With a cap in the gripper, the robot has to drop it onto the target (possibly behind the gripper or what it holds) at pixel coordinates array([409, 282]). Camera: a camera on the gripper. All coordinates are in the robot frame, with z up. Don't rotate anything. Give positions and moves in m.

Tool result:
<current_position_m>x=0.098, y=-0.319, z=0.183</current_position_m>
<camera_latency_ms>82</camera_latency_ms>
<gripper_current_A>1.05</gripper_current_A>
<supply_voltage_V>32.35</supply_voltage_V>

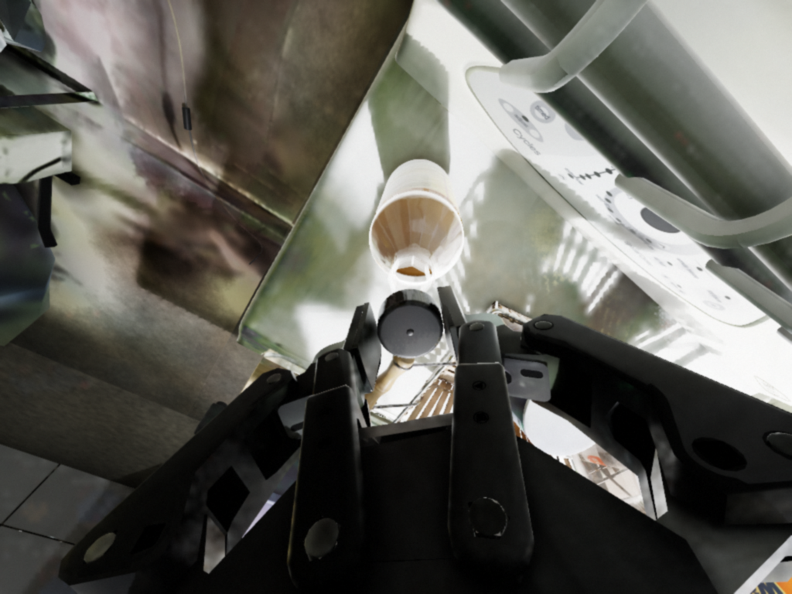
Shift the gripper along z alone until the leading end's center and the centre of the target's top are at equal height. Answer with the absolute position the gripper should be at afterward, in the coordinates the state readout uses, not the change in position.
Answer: x=0.098, y=-0.319, z=0.148
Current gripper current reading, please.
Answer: 1.05 A
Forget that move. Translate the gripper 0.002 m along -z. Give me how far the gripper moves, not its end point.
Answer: x=0.000, y=0.000, z=-0.002
